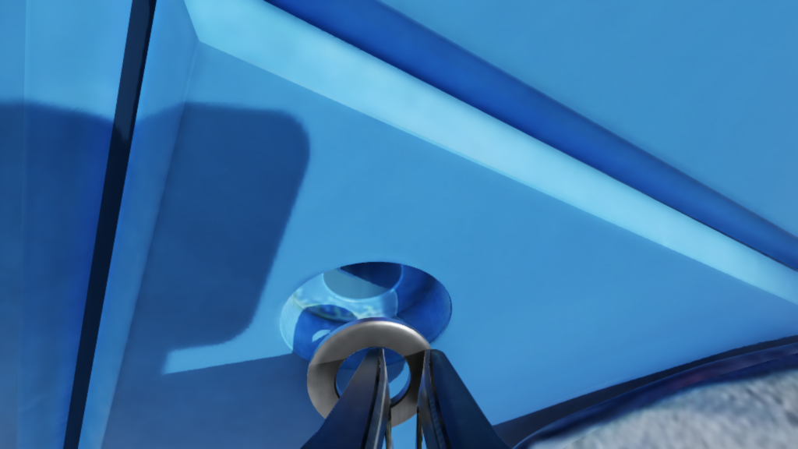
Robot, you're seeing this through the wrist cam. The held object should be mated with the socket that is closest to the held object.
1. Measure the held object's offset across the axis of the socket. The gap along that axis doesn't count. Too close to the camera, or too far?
Too far.
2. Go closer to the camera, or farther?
Closer.
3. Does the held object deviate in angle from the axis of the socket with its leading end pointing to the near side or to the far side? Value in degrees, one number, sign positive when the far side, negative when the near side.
+23
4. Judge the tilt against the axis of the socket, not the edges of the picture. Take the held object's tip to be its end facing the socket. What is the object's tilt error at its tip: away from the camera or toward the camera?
The tip is off by 23° away from the camera.
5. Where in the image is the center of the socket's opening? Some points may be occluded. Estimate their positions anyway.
(368, 322)
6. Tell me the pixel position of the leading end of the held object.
(372, 373)
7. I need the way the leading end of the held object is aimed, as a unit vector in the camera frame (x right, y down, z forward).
[-0.15, -0.29, 0.95]
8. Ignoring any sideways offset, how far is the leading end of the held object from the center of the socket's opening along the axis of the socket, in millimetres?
8.1 mm
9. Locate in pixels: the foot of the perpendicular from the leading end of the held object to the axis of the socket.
(372, 352)
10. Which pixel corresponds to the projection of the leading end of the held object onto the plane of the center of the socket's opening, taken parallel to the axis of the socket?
(369, 343)
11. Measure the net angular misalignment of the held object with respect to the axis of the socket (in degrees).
23°
